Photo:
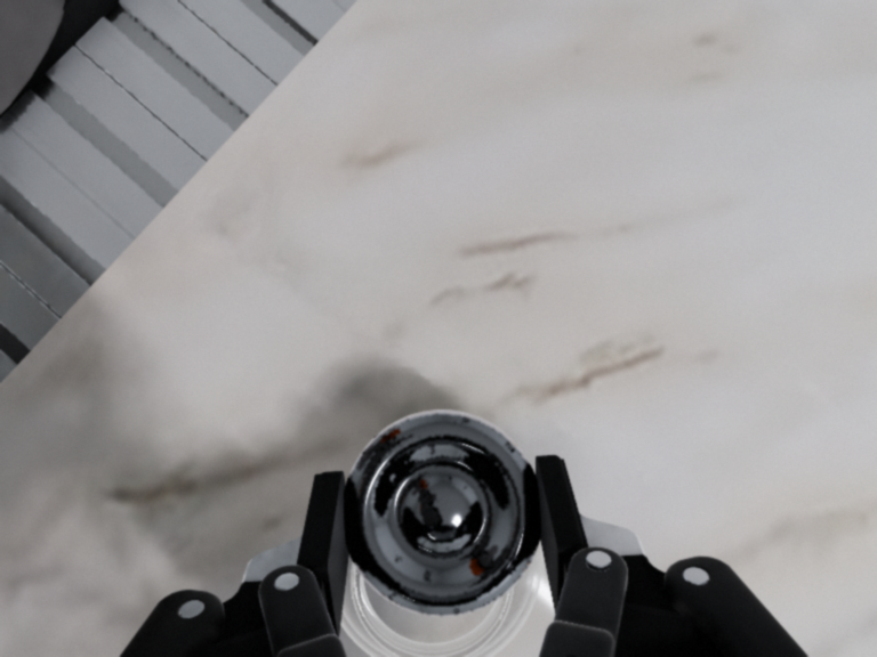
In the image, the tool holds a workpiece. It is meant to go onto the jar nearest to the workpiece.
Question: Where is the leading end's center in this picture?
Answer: [442, 508]

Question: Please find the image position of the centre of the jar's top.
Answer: [432, 582]

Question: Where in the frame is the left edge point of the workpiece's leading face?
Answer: [344, 508]

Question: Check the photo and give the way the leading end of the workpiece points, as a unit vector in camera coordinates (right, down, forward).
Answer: [0.00, 0.13, 0.99]

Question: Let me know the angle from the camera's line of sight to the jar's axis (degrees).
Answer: 11°

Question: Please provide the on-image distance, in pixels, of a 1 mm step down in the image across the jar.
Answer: 3.5

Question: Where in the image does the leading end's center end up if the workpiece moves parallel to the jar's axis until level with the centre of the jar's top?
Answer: [441, 500]

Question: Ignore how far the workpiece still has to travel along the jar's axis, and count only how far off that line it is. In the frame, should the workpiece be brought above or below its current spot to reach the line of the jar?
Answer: Below

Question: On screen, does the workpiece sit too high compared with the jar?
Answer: Yes

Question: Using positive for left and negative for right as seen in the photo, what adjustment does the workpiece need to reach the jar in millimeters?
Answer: +3 mm

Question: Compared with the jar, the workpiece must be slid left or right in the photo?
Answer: Left
